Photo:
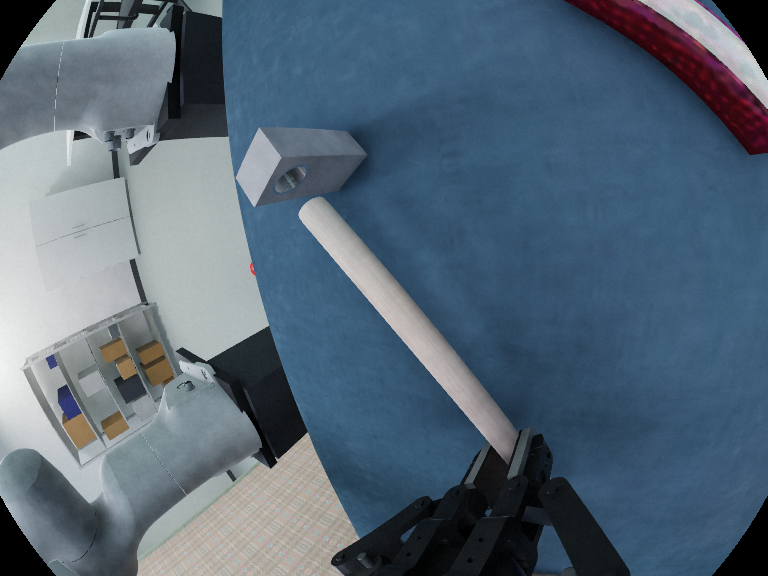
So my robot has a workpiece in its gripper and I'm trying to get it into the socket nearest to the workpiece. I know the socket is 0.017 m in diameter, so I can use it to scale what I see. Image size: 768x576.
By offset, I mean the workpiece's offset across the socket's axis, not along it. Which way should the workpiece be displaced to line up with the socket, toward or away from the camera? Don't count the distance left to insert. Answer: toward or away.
toward
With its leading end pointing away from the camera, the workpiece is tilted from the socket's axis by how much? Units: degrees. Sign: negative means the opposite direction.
-3
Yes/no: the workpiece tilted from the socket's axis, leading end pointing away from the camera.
no
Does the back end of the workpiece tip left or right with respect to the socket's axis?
right
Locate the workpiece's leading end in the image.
(309, 205)
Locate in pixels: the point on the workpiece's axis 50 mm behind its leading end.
(378, 290)
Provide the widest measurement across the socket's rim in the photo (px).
36 px
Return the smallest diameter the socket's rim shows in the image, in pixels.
17 px
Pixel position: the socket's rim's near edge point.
(285, 172)
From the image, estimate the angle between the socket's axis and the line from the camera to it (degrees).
61 degrees
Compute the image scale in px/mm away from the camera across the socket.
1.0
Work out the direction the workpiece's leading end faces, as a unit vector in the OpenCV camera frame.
[-0.64, -0.77, -0.02]
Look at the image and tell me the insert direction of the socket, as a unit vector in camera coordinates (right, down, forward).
[-0.60, -0.80, 0.04]
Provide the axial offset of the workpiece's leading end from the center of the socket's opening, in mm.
16 mm
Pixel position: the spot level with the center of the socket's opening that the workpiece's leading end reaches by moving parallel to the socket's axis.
(292, 181)
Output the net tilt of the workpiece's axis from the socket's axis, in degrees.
4 degrees
